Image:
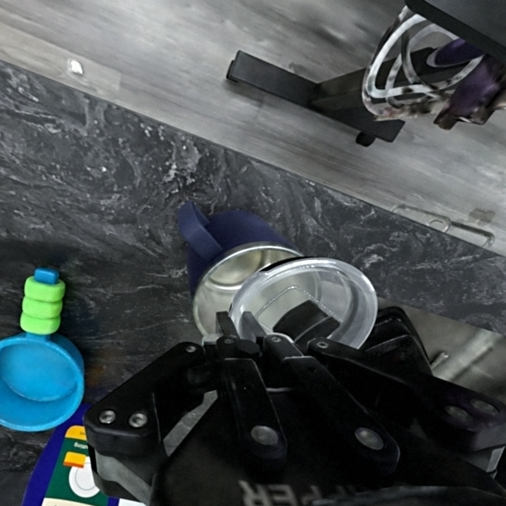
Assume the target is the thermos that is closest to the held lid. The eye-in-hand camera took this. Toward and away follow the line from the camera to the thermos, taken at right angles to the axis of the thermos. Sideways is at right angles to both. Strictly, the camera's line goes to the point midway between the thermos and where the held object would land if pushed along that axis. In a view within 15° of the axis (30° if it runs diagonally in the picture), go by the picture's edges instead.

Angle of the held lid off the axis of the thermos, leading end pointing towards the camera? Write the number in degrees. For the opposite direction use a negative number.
-2

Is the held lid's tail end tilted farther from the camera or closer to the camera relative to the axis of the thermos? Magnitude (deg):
closer, 2°

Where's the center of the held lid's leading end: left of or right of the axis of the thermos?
right

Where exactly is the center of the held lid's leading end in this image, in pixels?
(287, 309)

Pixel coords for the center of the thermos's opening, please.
(256, 306)

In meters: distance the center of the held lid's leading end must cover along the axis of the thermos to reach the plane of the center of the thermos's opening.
0.0067 m

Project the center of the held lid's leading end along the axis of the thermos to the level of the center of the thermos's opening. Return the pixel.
(283, 304)

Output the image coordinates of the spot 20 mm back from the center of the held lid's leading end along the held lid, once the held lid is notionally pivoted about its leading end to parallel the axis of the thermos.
(300, 328)
